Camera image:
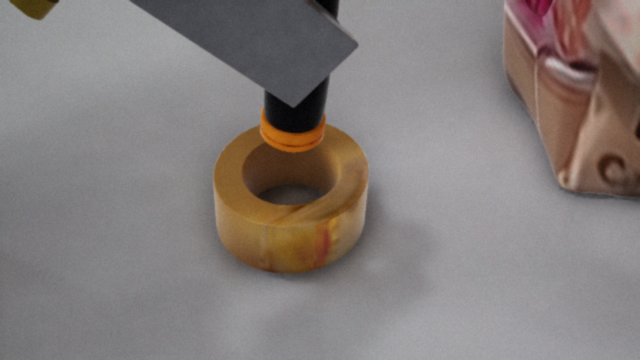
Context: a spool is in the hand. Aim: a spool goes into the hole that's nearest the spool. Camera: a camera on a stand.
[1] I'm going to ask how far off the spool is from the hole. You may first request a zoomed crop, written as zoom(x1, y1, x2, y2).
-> zoom(220, 80, 380, 240)
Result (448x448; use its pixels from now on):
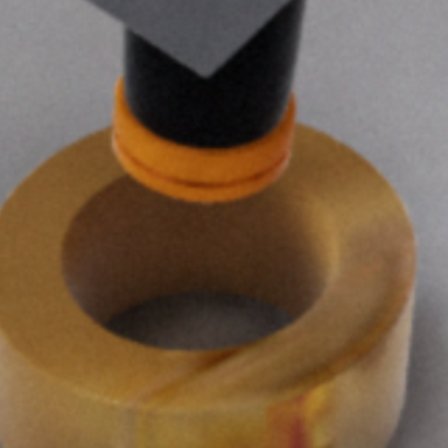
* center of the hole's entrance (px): (199, 250)
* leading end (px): (201, 144)
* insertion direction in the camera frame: [-0.02, 0.70, 0.72]
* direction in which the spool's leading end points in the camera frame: [-0.10, 0.71, 0.70]
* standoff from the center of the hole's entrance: 14.1 mm
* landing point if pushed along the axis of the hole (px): (201, 245)
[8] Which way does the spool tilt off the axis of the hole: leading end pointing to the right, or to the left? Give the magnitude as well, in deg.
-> 4.5° left
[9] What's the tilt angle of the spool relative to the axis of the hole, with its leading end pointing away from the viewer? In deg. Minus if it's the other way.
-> -1.2
